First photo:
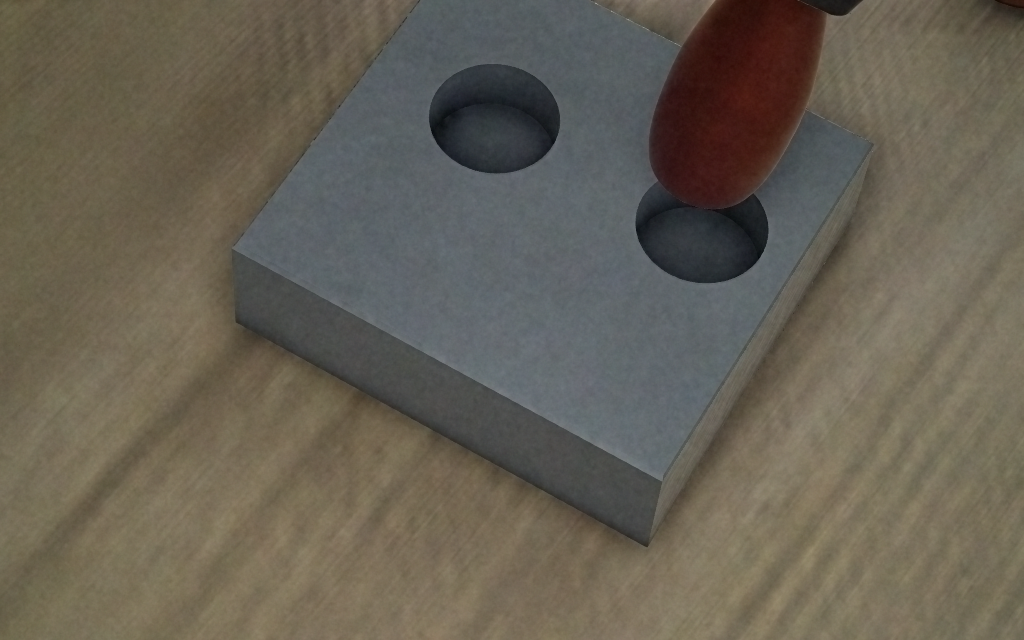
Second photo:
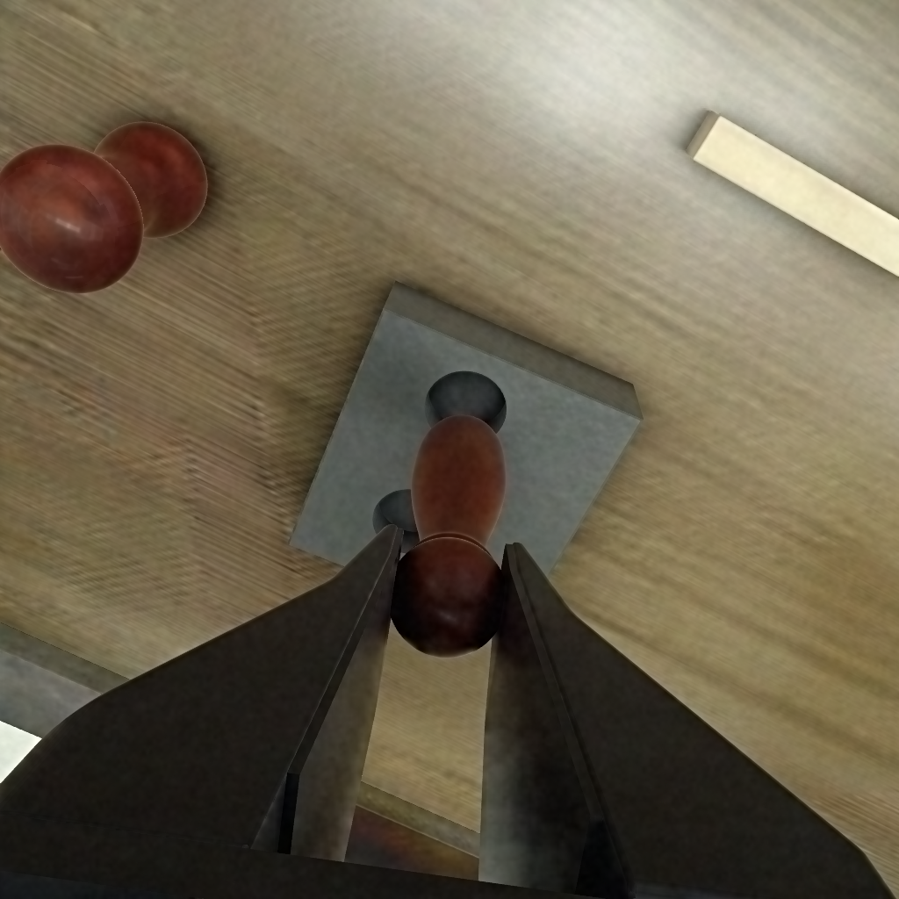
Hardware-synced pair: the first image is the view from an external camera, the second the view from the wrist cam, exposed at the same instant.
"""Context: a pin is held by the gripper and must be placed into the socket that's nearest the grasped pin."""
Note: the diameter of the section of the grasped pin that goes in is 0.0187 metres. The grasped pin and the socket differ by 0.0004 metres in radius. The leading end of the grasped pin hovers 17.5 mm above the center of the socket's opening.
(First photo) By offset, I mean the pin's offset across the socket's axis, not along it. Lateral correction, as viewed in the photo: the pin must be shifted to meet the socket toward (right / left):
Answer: Right

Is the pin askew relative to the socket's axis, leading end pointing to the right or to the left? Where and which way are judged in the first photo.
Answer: Left
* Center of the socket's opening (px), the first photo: x=702, y=225
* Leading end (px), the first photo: x=704, y=160
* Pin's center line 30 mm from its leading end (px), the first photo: x=759, y=44
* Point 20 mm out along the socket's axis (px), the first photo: x=718, y=150
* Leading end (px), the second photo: x=462, y=449
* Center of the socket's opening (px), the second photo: x=465, y=409
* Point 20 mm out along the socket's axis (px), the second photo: x=460, y=448
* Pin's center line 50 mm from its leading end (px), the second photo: x=451, y=553
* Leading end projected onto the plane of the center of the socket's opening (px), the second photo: x=466, y=415
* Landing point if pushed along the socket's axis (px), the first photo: x=690, y=225
